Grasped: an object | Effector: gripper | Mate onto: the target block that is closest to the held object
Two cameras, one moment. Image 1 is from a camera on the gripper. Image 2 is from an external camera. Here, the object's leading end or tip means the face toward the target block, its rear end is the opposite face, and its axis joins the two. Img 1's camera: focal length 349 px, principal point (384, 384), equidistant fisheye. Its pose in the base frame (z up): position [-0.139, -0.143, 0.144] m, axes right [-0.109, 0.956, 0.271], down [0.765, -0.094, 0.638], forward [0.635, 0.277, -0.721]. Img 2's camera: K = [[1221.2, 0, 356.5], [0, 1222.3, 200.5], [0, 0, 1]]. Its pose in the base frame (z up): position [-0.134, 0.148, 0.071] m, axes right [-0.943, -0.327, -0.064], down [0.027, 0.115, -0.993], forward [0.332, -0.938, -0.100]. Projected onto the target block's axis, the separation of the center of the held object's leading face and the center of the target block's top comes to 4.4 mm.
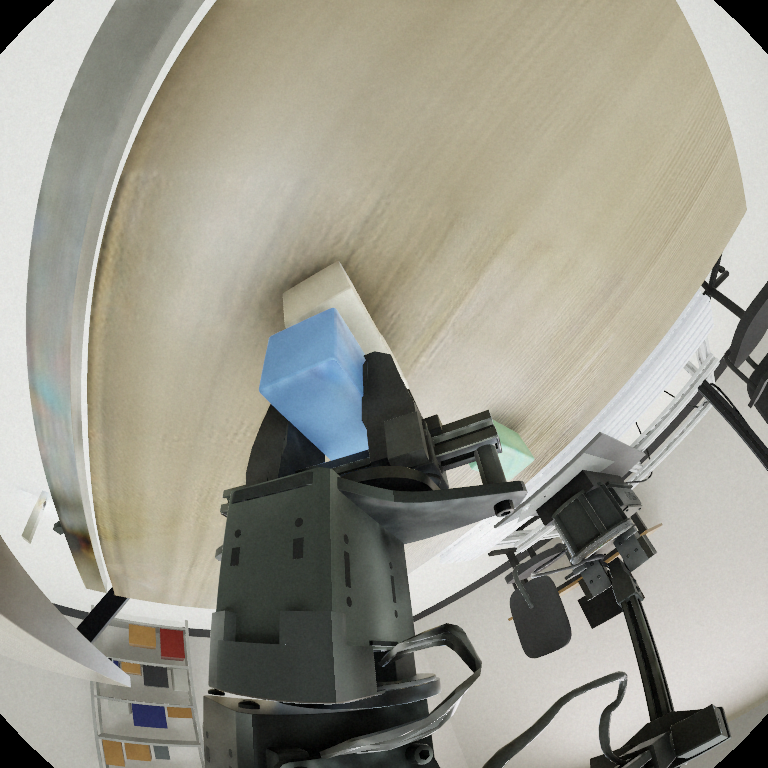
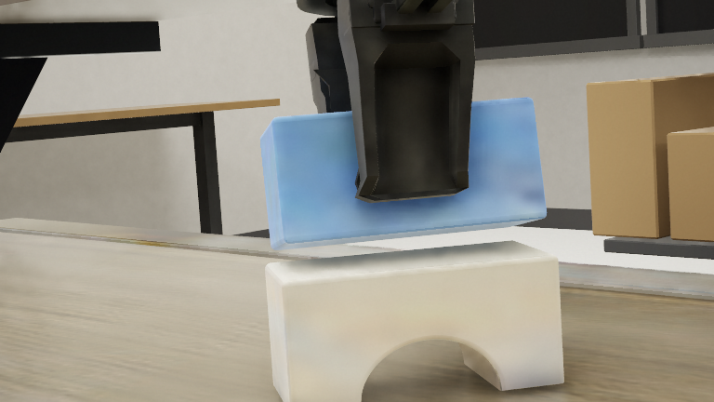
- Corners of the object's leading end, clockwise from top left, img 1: (267, 336), (334, 304), (397, 404), (342, 423)
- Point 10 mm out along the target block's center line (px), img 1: (359, 376)
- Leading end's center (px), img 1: (338, 373)
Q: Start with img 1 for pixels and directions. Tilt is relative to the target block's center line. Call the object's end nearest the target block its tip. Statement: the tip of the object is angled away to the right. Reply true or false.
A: true
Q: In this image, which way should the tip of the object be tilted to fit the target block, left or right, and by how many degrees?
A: Left, 10.1 degrees
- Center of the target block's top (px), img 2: (407, 258)
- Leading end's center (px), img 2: (406, 235)
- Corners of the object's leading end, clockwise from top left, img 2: (270, 251), (284, 244), (549, 217), (511, 227)
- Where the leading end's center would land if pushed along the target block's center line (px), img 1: (337, 367)
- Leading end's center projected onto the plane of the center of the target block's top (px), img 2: (407, 253)
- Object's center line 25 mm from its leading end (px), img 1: (340, 421)
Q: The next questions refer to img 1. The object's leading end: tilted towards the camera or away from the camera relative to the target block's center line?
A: Towards
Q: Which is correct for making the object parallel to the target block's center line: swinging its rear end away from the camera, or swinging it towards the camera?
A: Towards
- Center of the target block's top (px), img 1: (354, 361)
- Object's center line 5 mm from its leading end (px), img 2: (403, 213)
